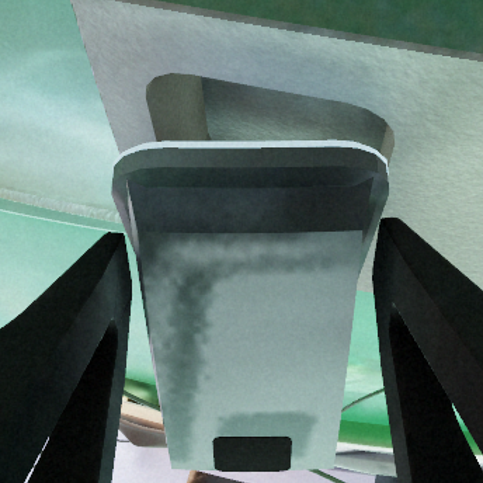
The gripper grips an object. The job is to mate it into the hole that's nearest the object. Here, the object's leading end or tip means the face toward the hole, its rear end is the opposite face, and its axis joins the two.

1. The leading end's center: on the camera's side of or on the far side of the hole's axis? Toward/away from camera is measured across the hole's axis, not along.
Camera's side

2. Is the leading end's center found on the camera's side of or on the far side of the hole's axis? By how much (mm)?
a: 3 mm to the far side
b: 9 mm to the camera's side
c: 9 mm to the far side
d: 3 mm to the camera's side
d

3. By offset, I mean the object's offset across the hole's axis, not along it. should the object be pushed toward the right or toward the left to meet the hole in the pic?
toward the right

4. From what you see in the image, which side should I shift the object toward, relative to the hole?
The right

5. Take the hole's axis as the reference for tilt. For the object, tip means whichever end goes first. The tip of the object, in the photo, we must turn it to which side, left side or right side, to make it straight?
right

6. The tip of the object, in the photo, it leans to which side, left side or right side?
left

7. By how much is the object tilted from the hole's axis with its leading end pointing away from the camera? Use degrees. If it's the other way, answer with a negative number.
1.6

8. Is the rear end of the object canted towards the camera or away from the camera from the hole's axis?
Towards
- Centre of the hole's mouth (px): (267, 191)
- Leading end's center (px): (251, 232)
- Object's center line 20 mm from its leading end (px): (251, 331)
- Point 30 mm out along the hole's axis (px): (229, 326)
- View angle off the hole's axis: 62.8°
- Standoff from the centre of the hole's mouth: 11 mm
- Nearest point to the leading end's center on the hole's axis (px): (253, 240)
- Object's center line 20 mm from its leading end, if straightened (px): (224, 327)
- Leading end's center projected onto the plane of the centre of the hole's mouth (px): (265, 182)
